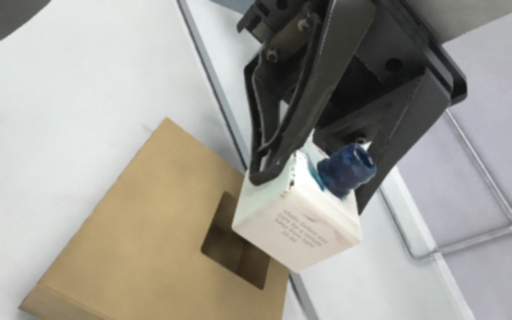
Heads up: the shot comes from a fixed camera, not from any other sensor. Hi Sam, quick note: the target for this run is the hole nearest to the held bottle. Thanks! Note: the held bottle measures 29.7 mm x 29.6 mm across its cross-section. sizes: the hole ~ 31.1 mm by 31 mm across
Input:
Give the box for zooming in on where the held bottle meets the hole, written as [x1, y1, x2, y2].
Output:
[100, 40, 380, 320]
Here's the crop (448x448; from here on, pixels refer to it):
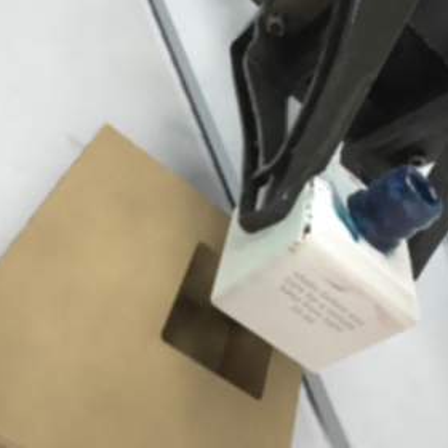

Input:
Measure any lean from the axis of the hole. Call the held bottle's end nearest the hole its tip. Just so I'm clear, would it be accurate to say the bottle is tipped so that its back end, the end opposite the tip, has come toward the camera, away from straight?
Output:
No

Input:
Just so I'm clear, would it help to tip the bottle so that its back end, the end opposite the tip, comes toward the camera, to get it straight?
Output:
Yes

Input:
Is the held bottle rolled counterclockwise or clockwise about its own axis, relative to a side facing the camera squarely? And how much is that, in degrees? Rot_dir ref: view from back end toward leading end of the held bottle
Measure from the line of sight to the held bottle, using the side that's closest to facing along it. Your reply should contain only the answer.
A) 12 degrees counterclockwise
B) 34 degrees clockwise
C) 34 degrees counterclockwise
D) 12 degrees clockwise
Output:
C

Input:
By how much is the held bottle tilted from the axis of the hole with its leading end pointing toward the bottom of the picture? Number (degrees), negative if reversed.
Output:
4

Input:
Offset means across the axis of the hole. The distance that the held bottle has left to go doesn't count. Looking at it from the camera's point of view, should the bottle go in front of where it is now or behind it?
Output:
behind

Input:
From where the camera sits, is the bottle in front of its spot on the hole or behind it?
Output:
in front
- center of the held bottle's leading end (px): x=271, y=287
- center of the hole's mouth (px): x=228, y=317
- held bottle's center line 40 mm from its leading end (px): x=418, y=191
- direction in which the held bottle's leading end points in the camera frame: [-0.65, 0.54, 0.53]
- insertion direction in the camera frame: [-0.63, 0.47, 0.62]
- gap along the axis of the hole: 21.6 mm
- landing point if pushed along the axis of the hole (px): x=214, y=318
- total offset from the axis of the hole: 4.5 mm
